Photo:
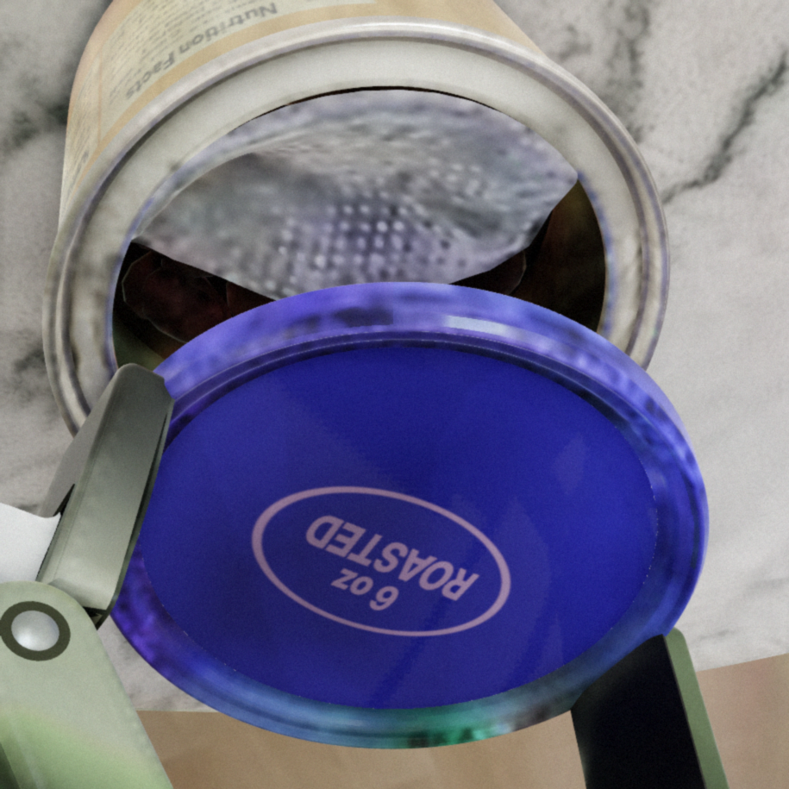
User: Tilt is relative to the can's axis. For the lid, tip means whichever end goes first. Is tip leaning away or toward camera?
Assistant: away

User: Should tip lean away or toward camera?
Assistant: toward

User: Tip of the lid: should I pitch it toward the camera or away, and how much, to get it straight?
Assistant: Toward, 3°

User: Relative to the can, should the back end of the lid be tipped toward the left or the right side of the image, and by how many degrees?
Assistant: Toward the right side, 12 degrees

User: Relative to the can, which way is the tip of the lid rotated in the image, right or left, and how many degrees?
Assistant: Right, 12 degrees

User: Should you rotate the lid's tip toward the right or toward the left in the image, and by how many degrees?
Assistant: Toward the left, 12°

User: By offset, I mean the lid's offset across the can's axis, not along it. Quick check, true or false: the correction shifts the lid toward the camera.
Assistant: True

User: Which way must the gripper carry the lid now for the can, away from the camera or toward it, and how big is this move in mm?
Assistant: Toward the camera, 26 mm.

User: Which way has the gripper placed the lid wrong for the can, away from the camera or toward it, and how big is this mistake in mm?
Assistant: Away from the camera, 26 mm.
